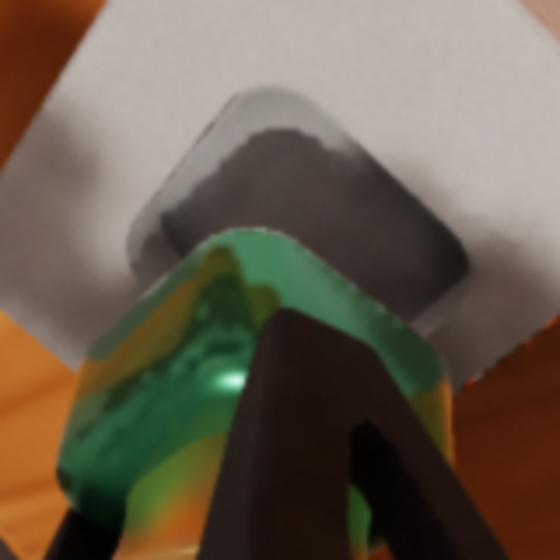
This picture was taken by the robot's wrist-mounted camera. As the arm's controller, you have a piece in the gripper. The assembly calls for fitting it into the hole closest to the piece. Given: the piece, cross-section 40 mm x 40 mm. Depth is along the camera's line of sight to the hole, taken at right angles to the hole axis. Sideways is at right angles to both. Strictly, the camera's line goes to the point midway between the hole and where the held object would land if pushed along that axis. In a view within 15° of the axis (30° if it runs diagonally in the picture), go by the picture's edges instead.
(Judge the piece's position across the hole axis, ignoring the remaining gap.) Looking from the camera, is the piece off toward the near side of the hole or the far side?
Far side

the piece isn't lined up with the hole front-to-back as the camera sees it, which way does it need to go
forward, toward the camera

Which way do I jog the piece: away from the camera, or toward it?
toward

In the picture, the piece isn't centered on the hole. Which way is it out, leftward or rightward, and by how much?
Rightward, 4.1 mm

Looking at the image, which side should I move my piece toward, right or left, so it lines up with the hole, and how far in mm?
Left, 4.1 mm

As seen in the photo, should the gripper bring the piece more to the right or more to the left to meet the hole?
It should bring it more to the left.

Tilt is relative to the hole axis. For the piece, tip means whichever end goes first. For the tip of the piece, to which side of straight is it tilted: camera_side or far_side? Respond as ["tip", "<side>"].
["tip", "camera_side"]

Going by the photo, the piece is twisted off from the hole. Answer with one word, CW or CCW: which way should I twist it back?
CCW

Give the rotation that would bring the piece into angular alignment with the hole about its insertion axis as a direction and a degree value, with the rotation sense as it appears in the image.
anticlockwise 6 deg

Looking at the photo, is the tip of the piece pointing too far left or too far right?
It's pointing too far left.

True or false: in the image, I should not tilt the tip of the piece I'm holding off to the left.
True

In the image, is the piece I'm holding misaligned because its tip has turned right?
No
